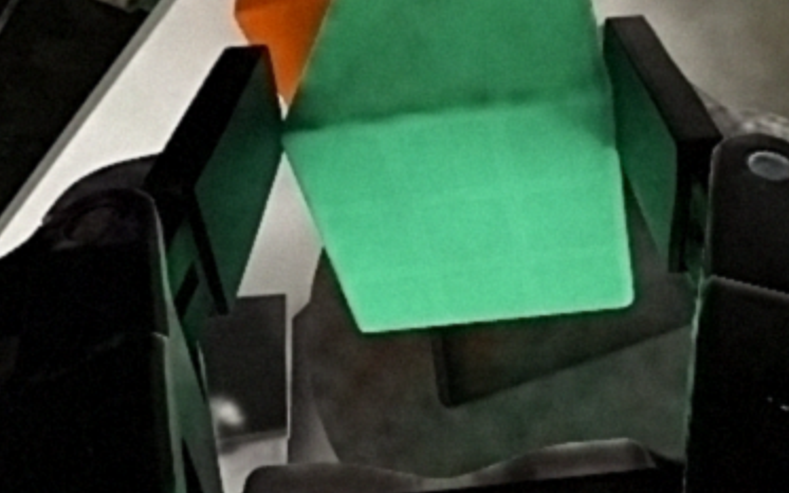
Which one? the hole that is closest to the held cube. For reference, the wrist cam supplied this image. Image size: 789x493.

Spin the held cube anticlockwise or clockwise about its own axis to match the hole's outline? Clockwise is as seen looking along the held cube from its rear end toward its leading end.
anticlockwise

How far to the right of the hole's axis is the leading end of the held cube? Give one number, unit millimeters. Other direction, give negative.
-8

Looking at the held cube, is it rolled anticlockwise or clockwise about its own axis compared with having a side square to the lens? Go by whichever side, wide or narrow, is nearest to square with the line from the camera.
clockwise

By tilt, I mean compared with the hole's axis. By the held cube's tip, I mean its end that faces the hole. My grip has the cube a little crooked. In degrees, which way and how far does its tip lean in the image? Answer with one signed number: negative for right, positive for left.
5°

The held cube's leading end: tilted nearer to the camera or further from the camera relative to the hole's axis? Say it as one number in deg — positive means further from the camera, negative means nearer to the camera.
-4

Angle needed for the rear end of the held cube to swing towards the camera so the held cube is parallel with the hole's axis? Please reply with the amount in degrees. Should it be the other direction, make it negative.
4
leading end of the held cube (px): (493, 217)
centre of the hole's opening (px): (539, 247)
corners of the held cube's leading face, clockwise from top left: (393, 150), (597, 122), (634, 310), (359, 337)
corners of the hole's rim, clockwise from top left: (410, 194), (613, 124), (711, 317), (438, 413)
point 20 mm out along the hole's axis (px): (521, 202)
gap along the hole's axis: 18 mm
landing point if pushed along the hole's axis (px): (510, 255)
